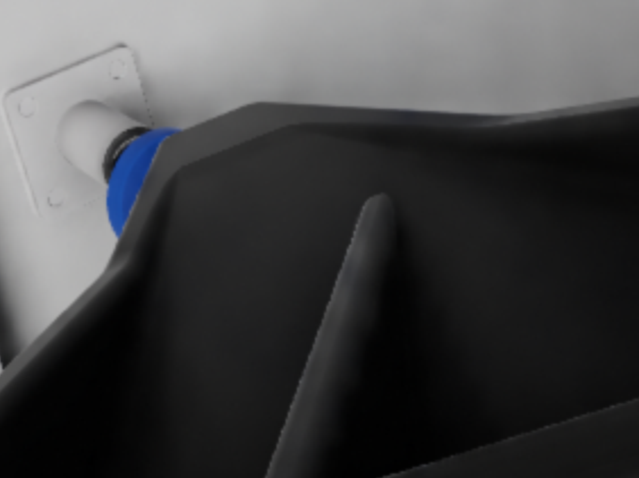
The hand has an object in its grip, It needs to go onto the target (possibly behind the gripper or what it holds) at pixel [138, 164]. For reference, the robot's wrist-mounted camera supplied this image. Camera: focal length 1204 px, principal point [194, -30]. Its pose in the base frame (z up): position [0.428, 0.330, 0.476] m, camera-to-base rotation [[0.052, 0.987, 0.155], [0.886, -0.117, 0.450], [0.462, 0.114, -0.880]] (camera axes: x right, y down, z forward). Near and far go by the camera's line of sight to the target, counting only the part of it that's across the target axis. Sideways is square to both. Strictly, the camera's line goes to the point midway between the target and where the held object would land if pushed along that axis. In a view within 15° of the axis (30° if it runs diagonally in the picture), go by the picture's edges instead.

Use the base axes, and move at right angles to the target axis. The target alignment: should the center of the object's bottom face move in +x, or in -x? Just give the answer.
-x

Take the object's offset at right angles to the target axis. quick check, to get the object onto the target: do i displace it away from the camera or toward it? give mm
toward the camera, 1.9 mm

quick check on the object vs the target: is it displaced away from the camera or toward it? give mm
away from the camera, 1.9 mm

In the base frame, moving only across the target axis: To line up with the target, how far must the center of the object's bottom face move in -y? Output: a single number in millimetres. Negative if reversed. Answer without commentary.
+0.7

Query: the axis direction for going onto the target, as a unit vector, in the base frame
[0.00, 0.00, -1.00]

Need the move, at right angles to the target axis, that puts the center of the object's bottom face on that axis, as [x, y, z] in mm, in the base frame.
[-2.2, -0.7, 0.0]

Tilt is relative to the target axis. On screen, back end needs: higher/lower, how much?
Lower, 7°

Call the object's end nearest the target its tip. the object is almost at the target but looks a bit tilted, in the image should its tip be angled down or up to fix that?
its tip should be angled up.

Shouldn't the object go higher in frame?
Yes

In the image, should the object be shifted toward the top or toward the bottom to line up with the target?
Toward the top

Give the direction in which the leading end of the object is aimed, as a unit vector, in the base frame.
[0.06, -0.11, -0.99]

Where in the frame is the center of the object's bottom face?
[161, 191]

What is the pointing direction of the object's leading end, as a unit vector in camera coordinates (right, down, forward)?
[-0.55, -0.04, 0.83]

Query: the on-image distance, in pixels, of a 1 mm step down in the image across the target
8.9

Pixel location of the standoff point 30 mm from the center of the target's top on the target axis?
[276, 248]

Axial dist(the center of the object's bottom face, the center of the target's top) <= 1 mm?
no
